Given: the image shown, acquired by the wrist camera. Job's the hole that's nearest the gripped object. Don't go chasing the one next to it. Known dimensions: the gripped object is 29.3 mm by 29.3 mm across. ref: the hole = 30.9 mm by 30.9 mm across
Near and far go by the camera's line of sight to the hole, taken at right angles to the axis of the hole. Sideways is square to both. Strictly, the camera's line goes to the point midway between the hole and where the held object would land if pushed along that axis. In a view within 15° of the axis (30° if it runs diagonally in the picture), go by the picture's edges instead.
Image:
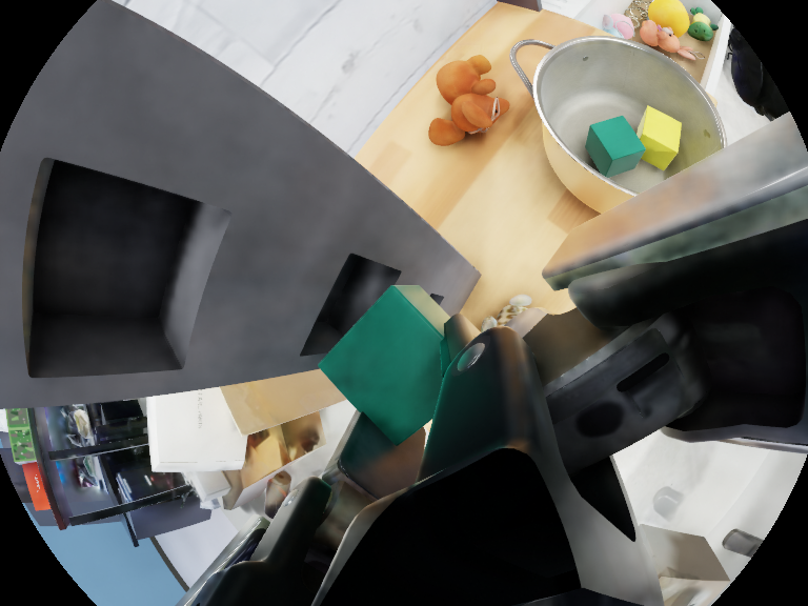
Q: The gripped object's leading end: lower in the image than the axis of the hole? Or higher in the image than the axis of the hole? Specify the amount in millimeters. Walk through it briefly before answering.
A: Leading end at (372, 320), hole at (355, 309)
Gap along the axis ≈ 6.6 mm
Pushed straight in, it lands at (355, 308)
Its miss has a component of 0.9 px toward the top of the picture
Scale that way ≈ 3.39 px/mm
Offset = 0.9 / 3.39 = 0.3 mm
Final answer: Higher, 0.3 mm

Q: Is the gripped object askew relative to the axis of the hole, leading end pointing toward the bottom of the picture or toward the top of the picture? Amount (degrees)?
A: Up, 11°

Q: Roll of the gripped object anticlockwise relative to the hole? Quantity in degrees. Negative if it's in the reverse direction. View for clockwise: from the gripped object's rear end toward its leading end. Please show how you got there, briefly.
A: Across its leading end, its midline runs from (340, 353) to (407, 284)
Matched to the hole, that would run from (341, 353) to (407, 284)
So it's rolled about 0°
Final answer: 0

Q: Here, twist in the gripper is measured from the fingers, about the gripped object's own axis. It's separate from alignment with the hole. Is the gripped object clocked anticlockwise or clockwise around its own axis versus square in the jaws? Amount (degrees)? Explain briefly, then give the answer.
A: Across its leading end, its midline runs from (340, 353) to (407, 284)
Square in the fingers, that would run from (341, 353) to (407, 284)
So it's rolled about 1° clockwise
Final answer: Clockwise, 1°

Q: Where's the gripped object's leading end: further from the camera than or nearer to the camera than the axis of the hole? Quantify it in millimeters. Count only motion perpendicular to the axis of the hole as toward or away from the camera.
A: Nearer, 0.2 mm

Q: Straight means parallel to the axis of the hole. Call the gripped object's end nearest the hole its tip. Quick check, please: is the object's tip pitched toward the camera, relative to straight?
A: Yes

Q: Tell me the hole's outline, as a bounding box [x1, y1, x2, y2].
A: [299, 252, 402, 356]

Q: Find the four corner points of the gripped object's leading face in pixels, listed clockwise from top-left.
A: (391, 283), (418, 284), (359, 344), (315, 365)

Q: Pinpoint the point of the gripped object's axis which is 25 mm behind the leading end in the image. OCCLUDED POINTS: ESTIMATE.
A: (433, 384)

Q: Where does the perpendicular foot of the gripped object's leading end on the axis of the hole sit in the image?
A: (371, 321)
